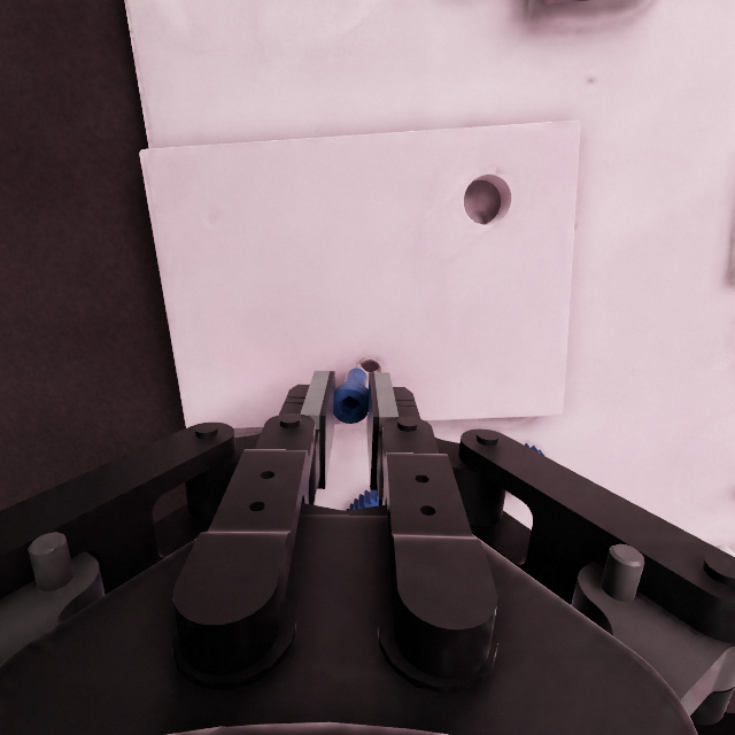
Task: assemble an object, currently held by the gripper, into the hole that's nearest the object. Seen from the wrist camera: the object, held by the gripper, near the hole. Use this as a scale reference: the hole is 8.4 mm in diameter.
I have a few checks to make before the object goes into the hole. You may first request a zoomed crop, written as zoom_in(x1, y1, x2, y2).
zoom_in(310, 320, 430, 440)
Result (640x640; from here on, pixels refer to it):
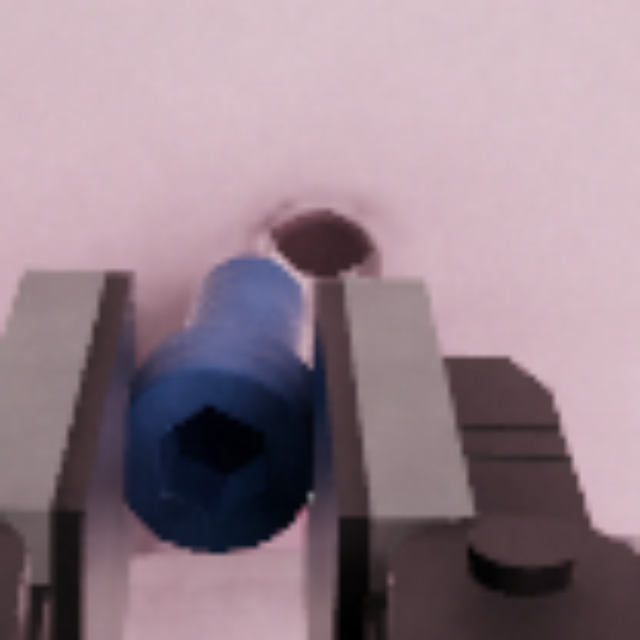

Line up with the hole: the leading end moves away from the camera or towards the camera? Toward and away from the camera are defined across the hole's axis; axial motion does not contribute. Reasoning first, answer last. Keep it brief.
Leading end at (251, 305), hole at (319, 270)
Gap along the axis ≈ 4.5 mm
Pushed straight in, it lands at (254, 287)
Its miss has a component of 25.8 px away from the camera
Scale that way ≈ 13.46 px/mm
Offset = 25.8 / 13.46 = 1.9 mm
Answer: towards

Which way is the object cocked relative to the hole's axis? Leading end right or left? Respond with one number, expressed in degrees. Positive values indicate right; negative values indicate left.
1

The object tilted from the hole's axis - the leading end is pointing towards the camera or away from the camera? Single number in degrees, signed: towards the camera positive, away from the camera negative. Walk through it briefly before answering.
Leading end at (251, 305)
20 mm back along its center line: (224, 419)
If it were straight, that would be at (234, 398)
The difference has a component of 22.7 px away from the camera
At about 15.22 px/mm, that's 22.7 / 15.22 = 1.5 mm
Its tail end leans asin(1.5 / 20) = 4° that way, so its leading end points towards the camera
Answer: 4
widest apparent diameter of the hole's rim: 117 px
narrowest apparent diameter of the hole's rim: 113 px
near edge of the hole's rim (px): (327, 213)
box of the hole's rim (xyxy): [261, 213, 377, 326]
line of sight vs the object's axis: 21°
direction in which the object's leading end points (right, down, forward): [0.06, -0.33, 0.94]
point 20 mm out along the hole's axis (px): (311, 356)
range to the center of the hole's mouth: 17.8 cm
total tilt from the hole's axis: 4°
